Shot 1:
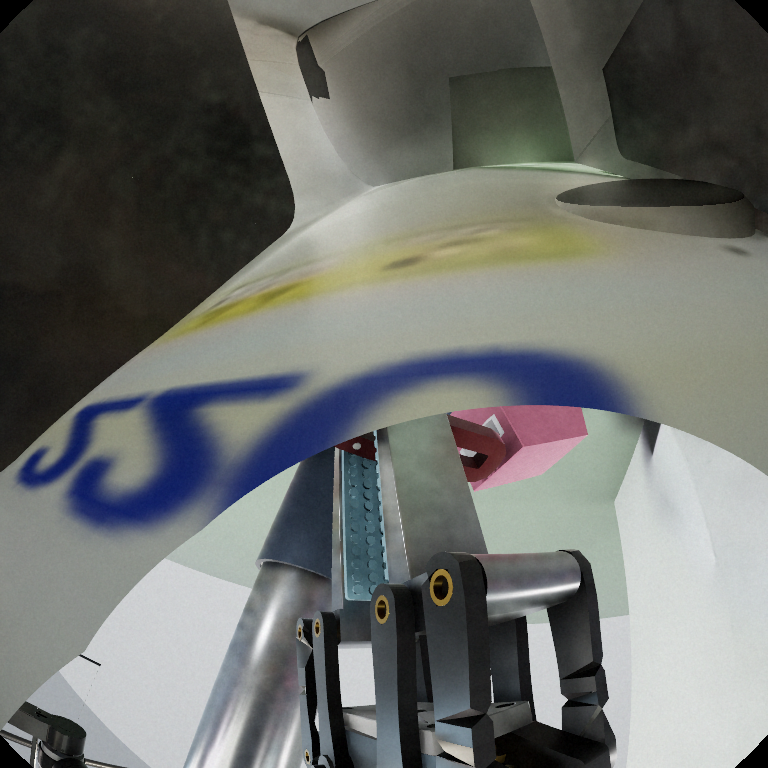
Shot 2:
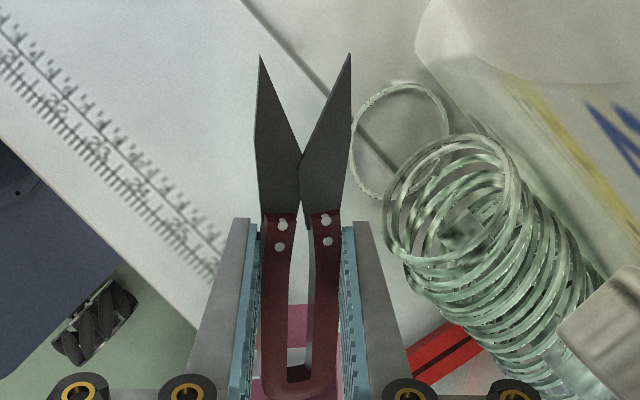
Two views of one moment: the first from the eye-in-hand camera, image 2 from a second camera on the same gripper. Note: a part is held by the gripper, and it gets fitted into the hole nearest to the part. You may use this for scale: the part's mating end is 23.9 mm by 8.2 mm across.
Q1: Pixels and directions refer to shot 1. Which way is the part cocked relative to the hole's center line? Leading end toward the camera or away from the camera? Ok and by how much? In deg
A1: toward, 2°

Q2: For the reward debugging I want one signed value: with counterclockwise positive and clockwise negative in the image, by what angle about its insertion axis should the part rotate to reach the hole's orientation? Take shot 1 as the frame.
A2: -15°

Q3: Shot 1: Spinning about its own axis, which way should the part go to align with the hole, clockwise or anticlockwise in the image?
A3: It should go clockwise.

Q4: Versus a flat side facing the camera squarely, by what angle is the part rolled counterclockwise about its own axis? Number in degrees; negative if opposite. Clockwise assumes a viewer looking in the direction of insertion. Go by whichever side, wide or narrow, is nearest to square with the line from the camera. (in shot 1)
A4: -34

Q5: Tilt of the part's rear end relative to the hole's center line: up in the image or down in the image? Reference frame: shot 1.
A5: up

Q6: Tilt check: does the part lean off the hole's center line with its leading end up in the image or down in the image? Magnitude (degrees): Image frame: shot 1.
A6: down, 18°

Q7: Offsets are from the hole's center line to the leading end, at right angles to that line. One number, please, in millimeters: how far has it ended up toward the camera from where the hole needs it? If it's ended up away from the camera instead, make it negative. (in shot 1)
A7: +11.8 mm

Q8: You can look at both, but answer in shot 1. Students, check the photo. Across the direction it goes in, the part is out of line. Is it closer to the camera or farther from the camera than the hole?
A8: Closer

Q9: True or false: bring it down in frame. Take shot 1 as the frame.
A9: False

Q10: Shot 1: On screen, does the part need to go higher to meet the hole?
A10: Yes

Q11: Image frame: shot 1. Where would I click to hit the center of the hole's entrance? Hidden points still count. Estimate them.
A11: x=480, y=442

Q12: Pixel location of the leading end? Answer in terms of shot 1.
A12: x=495, y=460

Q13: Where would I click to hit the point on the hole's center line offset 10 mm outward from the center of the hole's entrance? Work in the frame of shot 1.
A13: x=464, y=444

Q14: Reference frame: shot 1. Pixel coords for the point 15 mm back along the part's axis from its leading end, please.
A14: x=467, y=453

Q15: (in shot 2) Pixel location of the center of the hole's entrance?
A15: x=277, y=363

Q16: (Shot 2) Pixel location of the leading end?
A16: x=295, y=392

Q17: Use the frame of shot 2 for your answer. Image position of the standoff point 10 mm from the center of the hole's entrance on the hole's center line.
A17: x=274, y=348

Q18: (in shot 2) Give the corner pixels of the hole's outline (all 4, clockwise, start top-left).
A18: x=242, y=352, x=313, y=349, x=313, y=373, x=240, y=377

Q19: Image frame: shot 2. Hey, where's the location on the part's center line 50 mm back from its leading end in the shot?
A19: x=299, y=266

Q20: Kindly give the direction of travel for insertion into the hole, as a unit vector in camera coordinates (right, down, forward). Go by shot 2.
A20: [0.06, 0.68, 0.73]

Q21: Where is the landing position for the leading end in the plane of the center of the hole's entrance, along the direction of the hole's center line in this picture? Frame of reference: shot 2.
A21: x=296, y=397

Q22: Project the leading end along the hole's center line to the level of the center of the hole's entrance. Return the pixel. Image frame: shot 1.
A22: x=501, y=459
